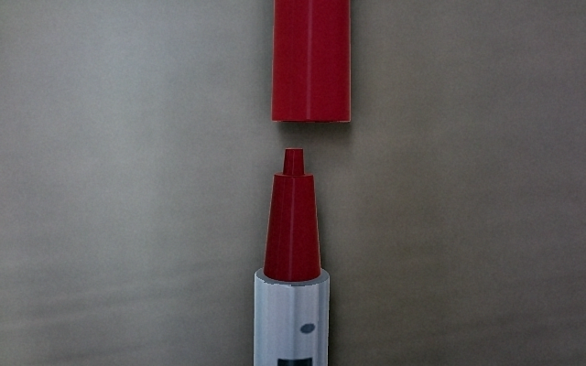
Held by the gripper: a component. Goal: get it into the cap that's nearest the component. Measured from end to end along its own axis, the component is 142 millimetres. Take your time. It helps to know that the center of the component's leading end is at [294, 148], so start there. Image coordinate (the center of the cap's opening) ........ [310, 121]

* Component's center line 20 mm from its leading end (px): [292, 246]
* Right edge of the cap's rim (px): [344, 121]
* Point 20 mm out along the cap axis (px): [309, 215]
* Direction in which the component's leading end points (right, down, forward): [0.02, -0.99, -0.15]
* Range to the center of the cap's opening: 12.4 cm
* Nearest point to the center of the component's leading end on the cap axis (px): [310, 147]
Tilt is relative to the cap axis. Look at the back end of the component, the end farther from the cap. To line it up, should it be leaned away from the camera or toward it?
Toward it
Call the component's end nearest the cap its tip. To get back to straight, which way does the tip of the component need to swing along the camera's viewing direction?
Away from the camera
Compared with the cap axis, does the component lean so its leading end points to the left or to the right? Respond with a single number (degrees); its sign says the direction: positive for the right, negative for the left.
1
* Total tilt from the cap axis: 3°
